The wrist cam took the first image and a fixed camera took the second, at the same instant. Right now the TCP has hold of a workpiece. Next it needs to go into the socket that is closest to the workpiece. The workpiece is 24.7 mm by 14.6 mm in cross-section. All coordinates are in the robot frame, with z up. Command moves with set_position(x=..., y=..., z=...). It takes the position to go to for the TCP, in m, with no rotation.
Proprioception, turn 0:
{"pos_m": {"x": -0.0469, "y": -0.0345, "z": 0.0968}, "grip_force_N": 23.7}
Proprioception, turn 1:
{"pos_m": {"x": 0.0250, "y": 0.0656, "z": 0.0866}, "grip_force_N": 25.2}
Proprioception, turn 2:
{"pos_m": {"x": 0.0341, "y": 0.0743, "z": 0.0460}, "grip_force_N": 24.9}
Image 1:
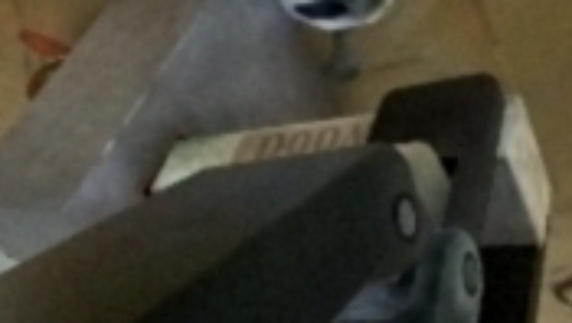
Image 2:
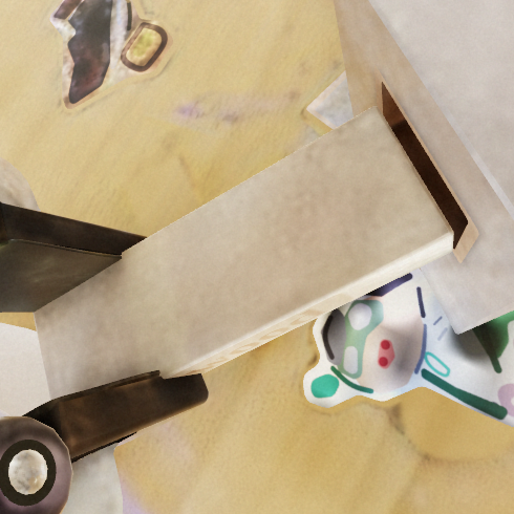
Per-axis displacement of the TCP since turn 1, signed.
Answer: {"x": 0.0091, "y": 0.0087, "z": -0.0406}
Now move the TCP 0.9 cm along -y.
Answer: set_position(x=0.0341, y=0.0653, z=0.0460)
